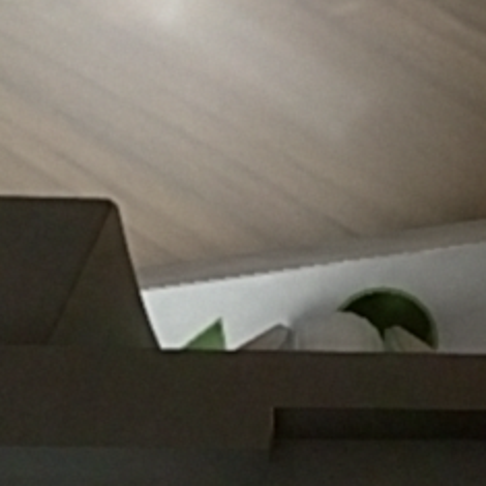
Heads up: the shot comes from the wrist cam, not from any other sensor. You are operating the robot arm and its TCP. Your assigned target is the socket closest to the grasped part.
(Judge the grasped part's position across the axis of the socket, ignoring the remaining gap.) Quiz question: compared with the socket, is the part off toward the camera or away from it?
Away from it
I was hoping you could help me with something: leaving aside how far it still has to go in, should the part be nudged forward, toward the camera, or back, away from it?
forward
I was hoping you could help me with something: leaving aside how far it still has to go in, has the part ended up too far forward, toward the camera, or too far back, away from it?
back
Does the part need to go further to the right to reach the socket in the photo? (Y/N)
Y
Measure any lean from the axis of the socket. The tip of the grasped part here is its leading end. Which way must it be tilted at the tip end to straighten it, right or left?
right
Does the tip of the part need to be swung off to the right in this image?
Yes.
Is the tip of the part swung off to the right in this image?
No.
